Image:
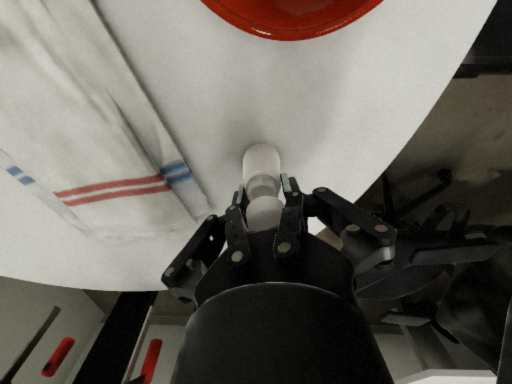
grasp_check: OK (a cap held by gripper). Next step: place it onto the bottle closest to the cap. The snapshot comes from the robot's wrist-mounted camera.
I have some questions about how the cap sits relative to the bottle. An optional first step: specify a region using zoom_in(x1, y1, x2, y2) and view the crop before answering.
zoom_in(230, 160, 330, 260)
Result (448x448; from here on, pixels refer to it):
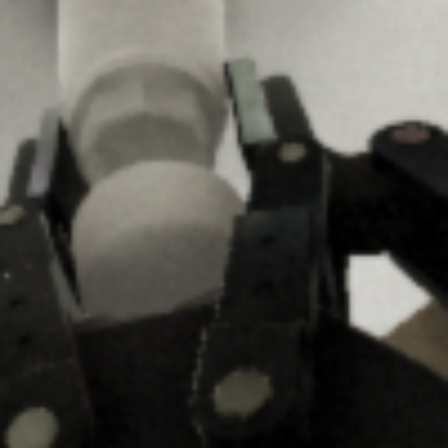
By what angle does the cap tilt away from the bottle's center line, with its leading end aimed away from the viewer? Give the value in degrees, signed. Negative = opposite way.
3
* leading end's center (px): (161, 238)
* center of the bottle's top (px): (146, 163)
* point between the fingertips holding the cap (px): (155, 109)
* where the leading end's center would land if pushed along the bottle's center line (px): (156, 164)
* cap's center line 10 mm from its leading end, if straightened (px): (164, 278)
